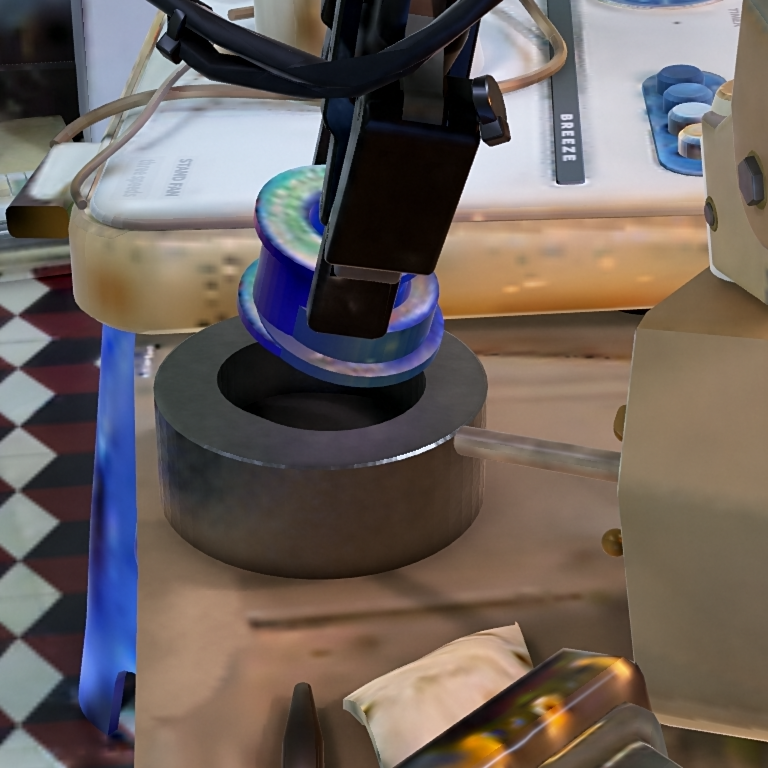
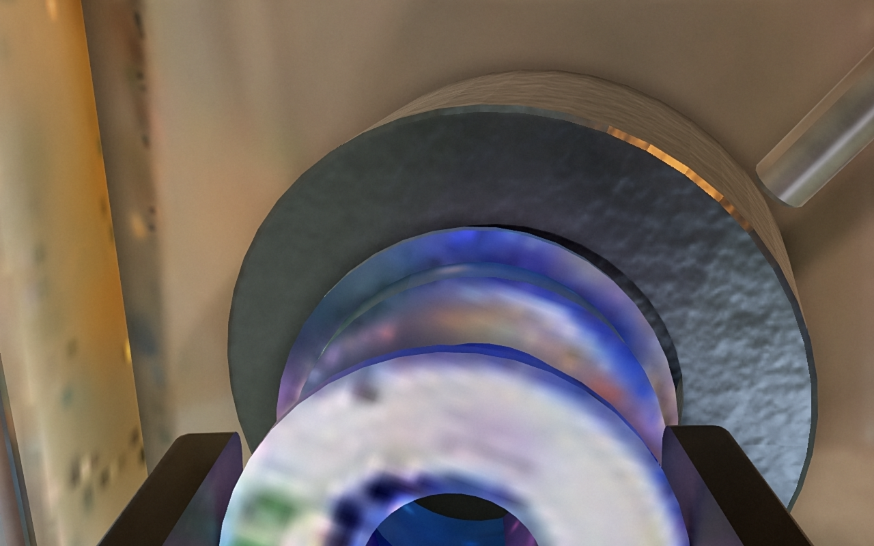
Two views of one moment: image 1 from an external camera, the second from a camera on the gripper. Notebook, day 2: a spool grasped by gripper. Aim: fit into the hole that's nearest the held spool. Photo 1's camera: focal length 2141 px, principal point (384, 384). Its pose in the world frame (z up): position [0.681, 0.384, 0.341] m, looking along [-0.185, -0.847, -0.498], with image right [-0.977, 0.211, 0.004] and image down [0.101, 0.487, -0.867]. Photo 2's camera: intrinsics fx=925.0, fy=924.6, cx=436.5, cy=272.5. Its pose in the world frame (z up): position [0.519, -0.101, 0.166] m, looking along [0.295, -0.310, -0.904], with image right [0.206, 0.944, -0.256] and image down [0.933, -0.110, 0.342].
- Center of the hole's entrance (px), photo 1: (320, 379)
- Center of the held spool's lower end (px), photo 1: (338, 319)
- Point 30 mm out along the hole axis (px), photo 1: (319, 286)
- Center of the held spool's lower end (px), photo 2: (468, 435)
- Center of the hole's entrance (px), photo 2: (498, 402)
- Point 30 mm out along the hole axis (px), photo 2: (453, 510)
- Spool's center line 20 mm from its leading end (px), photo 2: (466, 488)
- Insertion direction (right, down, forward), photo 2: [0.26, -0.34, 0.90]
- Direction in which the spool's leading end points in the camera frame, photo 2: [0.04, -0.14, 0.99]
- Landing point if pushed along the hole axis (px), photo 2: (496, 374)
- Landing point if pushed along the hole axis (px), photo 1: (338, 378)
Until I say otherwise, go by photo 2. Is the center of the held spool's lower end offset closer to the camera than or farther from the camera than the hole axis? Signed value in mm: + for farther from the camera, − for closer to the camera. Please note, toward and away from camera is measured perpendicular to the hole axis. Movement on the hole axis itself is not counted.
-4.7
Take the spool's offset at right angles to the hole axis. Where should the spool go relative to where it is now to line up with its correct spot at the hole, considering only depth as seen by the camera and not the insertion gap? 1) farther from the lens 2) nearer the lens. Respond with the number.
1
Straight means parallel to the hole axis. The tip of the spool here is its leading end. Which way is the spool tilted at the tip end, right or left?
Left
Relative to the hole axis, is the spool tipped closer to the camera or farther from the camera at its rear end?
Closer
